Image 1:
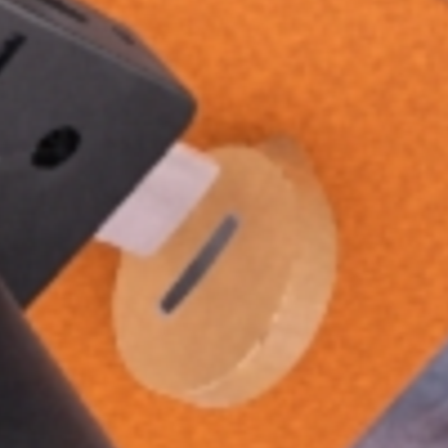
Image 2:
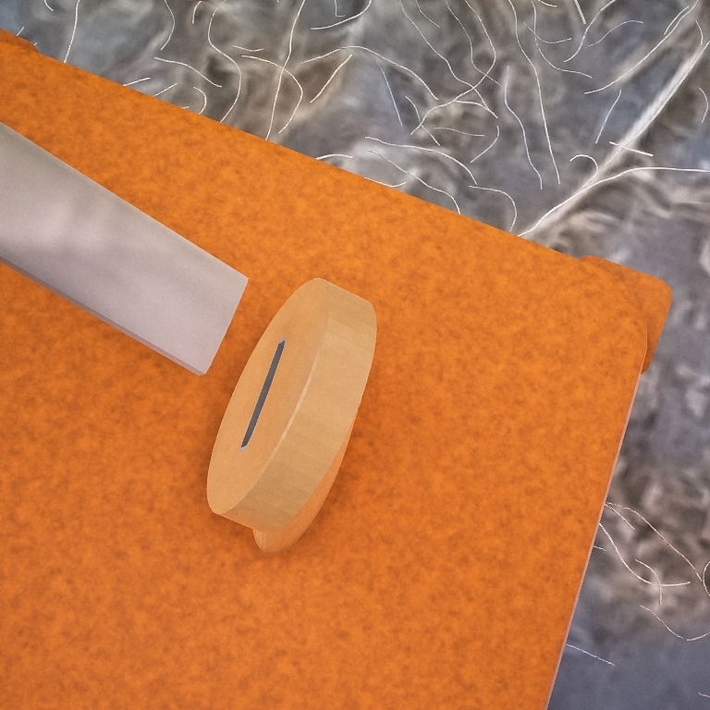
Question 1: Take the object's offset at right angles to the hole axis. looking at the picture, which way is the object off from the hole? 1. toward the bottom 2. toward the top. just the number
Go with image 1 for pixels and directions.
2

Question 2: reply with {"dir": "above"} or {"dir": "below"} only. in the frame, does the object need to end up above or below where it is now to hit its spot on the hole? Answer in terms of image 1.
{"dir": "below"}

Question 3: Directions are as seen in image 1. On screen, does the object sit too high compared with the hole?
Yes

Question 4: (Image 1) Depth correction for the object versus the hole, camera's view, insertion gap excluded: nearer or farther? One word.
farther

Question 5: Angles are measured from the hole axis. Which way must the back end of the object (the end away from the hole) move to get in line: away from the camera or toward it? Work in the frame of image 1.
Away from the camera

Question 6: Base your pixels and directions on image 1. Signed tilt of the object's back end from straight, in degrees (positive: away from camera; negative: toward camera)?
-9°
